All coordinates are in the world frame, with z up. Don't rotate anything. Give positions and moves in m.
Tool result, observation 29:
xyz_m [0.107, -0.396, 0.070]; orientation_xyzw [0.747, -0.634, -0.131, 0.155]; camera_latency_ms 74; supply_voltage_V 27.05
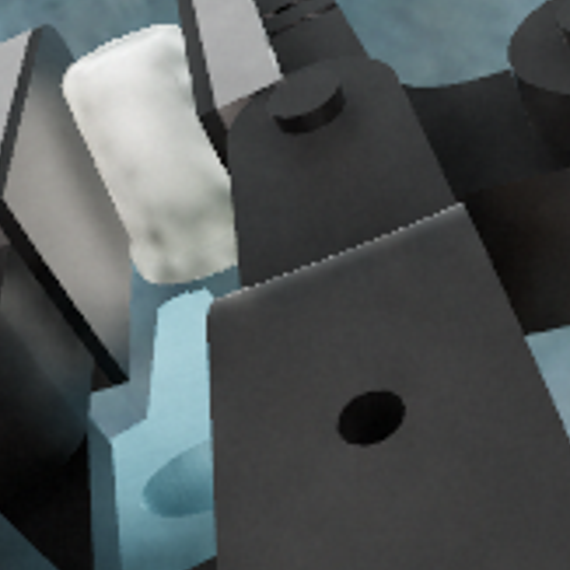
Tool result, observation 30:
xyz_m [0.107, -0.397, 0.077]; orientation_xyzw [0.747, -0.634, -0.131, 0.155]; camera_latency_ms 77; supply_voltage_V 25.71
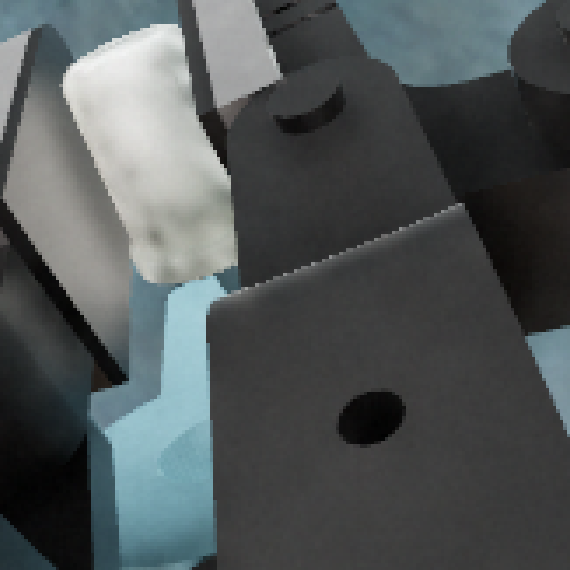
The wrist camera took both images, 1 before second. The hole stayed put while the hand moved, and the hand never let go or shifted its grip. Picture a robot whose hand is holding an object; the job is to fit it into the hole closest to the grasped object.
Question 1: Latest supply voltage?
25.71 V
